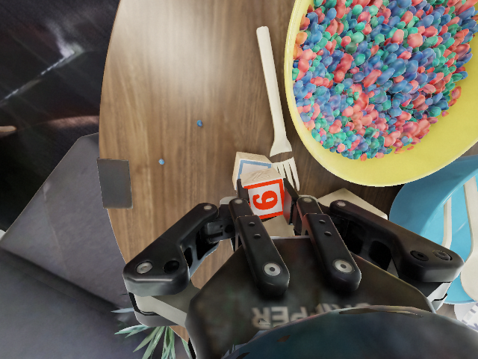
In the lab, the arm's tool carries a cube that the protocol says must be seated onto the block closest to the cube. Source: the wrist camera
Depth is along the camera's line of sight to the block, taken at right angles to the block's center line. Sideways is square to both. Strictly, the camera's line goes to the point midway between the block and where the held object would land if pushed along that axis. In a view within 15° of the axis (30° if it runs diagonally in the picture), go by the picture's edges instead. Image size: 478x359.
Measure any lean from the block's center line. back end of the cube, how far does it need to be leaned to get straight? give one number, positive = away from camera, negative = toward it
+4°
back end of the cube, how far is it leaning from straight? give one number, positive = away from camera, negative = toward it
-4°
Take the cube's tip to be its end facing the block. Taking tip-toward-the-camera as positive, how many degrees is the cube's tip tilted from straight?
-4 degrees
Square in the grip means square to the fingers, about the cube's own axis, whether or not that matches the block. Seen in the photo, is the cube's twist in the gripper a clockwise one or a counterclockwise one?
It's a counterclockwise twist.
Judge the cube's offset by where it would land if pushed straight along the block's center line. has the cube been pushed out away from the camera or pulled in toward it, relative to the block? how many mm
pushed out away from the camera, 7.5 mm
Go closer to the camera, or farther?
Closer.
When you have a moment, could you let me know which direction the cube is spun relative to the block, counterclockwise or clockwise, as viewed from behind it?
Counterclockwise
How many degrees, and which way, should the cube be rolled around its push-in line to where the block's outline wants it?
20° clockwise.
